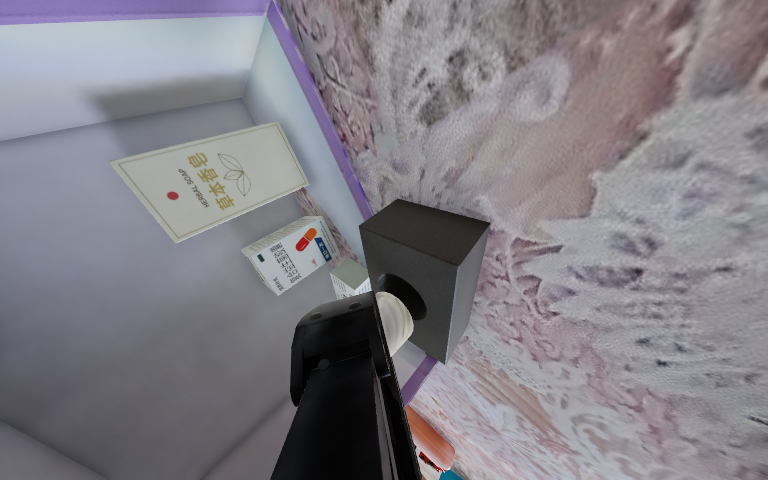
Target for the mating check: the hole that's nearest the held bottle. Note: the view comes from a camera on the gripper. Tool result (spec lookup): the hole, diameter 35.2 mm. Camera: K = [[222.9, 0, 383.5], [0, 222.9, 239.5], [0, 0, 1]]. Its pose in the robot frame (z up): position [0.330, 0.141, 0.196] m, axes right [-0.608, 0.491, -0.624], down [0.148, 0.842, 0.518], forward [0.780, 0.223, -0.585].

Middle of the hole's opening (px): (400, 297)
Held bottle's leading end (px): (394, 312)
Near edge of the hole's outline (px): (411, 285)
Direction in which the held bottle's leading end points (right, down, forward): [0.68, -0.40, 0.62]
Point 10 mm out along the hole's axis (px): (390, 309)
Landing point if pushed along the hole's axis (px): (403, 302)
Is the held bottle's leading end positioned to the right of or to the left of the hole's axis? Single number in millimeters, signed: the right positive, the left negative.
2.8
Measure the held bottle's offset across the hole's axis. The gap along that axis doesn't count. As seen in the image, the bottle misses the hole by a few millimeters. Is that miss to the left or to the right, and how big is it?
To the right, 2.8 mm
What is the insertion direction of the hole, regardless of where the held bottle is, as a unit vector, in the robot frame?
[0.00, 0.00, -1.00]
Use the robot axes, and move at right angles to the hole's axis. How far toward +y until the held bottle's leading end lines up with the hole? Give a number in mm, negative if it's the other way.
-3.5
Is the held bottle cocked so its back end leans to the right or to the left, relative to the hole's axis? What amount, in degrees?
Left, 6°
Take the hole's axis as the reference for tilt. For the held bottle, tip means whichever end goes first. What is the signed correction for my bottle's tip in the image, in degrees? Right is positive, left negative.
-6°
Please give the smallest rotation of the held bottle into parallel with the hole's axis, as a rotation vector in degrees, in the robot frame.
[-8, 1, 0]
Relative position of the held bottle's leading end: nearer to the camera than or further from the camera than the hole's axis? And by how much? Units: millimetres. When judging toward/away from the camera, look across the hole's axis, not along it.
Further, 2.0 mm
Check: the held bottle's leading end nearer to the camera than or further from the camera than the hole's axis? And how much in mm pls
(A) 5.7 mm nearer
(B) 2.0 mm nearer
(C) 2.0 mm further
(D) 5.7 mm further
C
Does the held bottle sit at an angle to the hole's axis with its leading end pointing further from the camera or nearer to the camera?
Further
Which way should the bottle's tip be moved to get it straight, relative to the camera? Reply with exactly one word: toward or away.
toward
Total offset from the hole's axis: 3.5 mm
